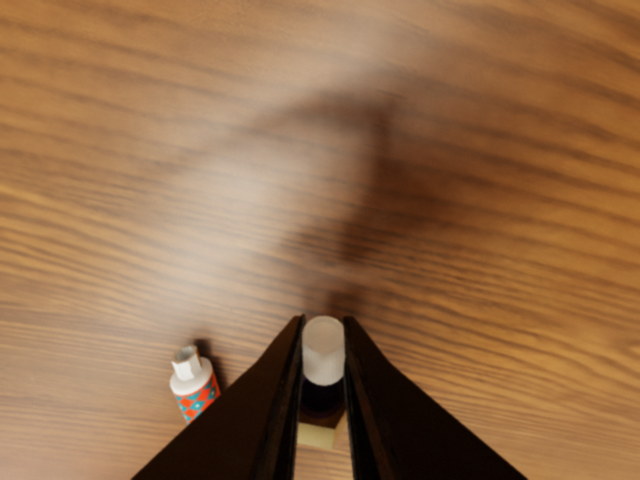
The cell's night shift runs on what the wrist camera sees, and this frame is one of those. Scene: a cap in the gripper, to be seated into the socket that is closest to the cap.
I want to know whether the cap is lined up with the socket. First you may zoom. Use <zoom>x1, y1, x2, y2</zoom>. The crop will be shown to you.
<zoom>230, 310, 350, 430</zoom>
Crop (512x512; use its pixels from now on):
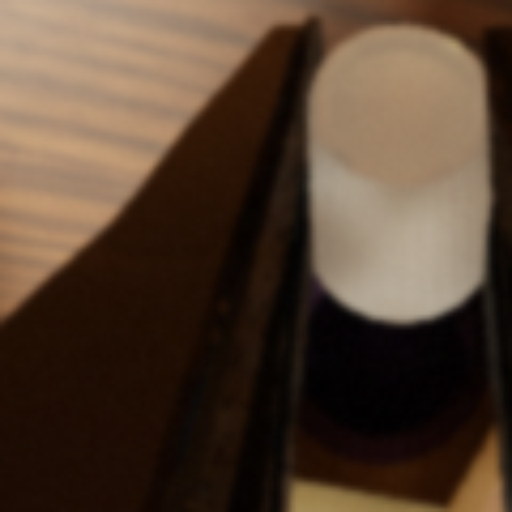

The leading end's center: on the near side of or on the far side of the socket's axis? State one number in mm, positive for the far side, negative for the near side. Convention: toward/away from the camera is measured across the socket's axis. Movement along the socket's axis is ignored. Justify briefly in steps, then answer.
Leading end at [400, 221], socket at [380, 322]
Gap along the axis ≈ 16.3 mm
Pushed straight in, it lands at [396, 300]
Its miss has a component of 22.1 px to the far side
Scale that way ≈ 10.99 px/mm
Offset = 22.1 / 10.99 = 2.0 mm
=> +2.0

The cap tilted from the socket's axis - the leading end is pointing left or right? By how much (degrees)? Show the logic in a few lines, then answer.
Leading end at [400, 221]
10 mm back along its center line: [401, 153]
If it were straight, that would be at [402, 162]
The difference has a component of 1.5 px left
At about 11.63 px/mm, that's 1.5 / 11.63 = 0.1 mm
Its tail end leans asin(0.1 / 10) = 1° that way, so its leading end points right
=> right, 1°

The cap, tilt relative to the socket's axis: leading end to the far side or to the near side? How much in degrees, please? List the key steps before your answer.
If it were straight, the cap would be seen about 26° from end-on
It's seen about 31° from end-on
Its tail end leans 31 - 26 = 5° to the far side, so its leading end points to the near side
=> near side, 5°

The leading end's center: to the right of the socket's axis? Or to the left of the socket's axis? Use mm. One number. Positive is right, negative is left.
+1.6

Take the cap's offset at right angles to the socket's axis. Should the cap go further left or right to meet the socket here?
left
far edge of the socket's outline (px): [384, 226]
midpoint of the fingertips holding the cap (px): [396, 77]
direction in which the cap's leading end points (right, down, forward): [0.00, 0.86, 0.50]
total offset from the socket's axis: 2.5 mm
